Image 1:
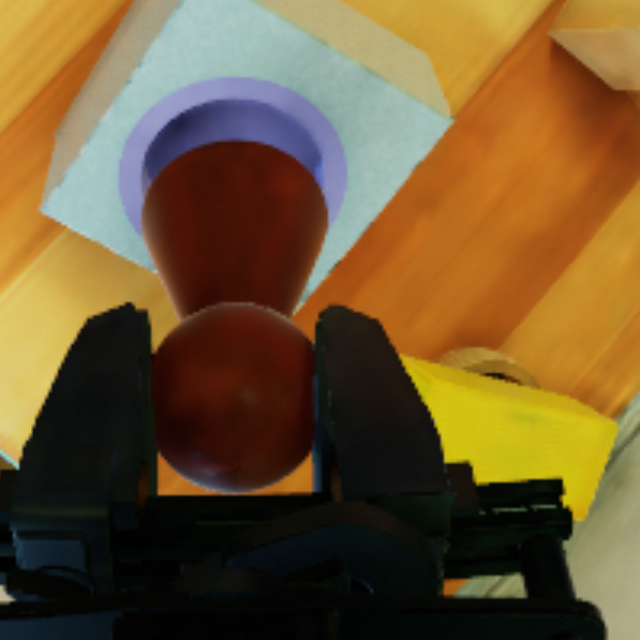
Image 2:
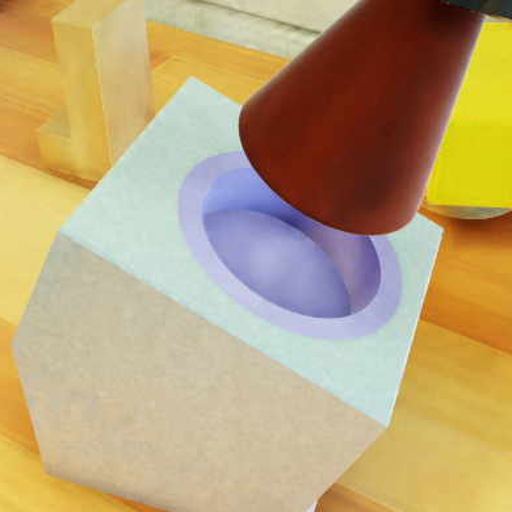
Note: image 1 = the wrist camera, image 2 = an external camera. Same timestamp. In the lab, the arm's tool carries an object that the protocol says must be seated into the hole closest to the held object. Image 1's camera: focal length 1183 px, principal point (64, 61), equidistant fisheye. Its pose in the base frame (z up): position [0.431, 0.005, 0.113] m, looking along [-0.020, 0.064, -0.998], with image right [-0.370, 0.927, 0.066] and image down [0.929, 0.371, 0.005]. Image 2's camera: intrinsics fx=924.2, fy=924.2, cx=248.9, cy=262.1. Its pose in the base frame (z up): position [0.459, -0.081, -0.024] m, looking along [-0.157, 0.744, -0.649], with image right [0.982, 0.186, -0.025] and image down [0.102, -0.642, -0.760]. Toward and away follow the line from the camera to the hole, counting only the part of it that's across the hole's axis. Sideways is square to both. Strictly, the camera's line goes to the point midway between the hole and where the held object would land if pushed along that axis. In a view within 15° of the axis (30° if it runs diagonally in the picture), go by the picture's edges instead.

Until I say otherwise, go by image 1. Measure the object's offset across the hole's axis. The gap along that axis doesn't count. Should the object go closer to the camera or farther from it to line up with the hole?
Farther
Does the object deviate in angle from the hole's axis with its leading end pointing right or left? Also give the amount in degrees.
right, 1°
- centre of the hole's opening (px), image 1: (232, 181)
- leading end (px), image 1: (234, 219)
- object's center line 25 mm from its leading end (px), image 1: (235, 289)
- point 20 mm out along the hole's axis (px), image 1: (234, 229)
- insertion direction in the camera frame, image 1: [0.10, -0.41, 0.91]
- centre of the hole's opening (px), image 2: (293, 238)
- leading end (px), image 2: (328, 161)
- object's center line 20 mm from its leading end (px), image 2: (381, 82)
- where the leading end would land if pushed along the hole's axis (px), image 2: (279, 237)
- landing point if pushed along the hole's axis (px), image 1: (232, 167)
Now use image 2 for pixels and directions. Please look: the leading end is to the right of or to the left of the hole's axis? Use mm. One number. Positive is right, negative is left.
-3
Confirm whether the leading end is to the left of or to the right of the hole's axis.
left
